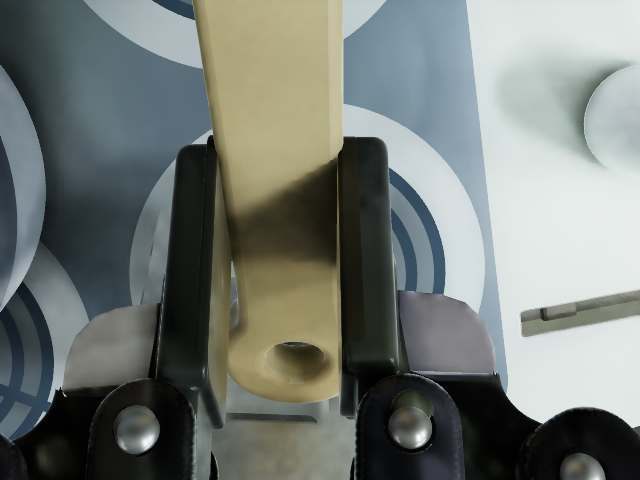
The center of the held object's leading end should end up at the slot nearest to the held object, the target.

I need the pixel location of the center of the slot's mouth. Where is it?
(248, 389)
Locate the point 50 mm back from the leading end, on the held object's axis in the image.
(284, 204)
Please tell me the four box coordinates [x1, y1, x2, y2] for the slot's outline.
[162, 357, 329, 423]
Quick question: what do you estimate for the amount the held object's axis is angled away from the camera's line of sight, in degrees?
35°
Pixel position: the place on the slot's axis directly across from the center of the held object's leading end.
(248, 385)
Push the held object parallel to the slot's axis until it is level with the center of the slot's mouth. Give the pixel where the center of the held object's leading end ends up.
(298, 390)
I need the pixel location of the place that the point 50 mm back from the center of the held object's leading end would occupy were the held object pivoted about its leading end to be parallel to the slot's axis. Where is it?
(325, 205)
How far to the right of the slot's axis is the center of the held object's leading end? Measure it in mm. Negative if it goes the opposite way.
10.4
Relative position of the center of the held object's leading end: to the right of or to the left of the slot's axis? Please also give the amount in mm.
Right, 10.4 mm
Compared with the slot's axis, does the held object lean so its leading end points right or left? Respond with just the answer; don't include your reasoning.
Right
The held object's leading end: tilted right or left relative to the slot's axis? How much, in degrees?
Right, 7°
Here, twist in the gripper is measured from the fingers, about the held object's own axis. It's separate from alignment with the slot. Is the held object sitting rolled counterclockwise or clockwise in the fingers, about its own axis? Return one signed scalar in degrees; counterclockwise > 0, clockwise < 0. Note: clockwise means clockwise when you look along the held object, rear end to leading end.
-1
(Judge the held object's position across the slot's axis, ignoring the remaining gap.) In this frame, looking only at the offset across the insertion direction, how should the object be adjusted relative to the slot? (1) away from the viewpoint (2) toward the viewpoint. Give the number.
2
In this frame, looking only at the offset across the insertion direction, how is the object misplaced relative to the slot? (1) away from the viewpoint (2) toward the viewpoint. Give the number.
1
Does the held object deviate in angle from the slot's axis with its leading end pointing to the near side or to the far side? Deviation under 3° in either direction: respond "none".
none
